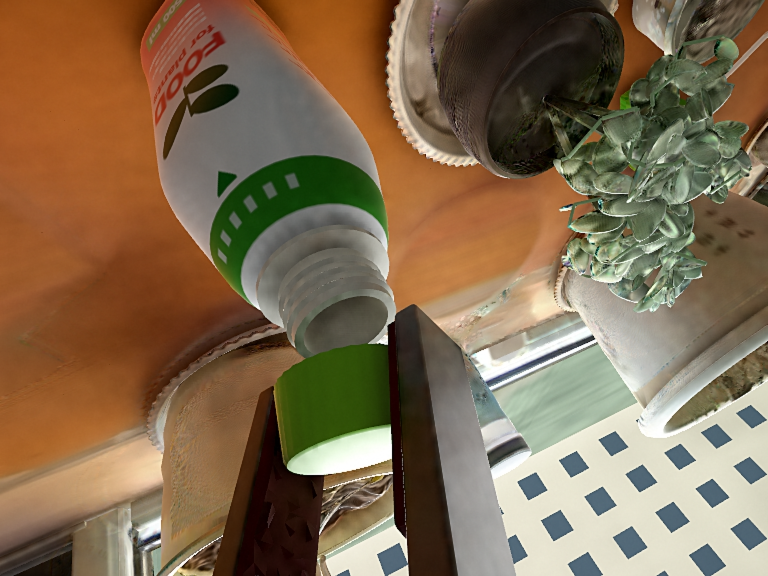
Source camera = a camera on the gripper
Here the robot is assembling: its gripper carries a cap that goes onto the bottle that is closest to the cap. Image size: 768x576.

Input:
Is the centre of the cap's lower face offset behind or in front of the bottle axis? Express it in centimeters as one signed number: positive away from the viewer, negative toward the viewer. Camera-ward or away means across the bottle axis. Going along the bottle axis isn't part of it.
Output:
0.44
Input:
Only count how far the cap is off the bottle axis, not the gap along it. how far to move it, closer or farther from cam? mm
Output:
closer, 4.4 mm
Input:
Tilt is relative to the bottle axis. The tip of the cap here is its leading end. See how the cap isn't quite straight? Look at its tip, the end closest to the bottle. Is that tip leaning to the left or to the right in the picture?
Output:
Right
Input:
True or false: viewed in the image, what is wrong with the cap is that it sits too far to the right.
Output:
False
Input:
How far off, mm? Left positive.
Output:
4.9 mm
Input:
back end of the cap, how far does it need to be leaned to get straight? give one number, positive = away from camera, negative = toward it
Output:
-6.0°
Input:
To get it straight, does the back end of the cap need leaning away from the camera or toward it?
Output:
Toward the camera
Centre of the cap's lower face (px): [345, 378]
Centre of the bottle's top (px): [347, 328]
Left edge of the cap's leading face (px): [276, 397]
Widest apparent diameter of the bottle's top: 109 px
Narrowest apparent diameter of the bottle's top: 62 px
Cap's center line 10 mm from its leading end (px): [355, 422]
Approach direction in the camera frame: [-0.40, -0.68, 0.61]
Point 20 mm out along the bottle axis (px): [381, 401]
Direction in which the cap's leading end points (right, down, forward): [-0.24, -0.81, 0.54]
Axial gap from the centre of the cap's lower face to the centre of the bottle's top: 0.92 cm
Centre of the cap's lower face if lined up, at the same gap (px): [362, 359]
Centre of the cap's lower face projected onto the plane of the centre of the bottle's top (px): [332, 346]
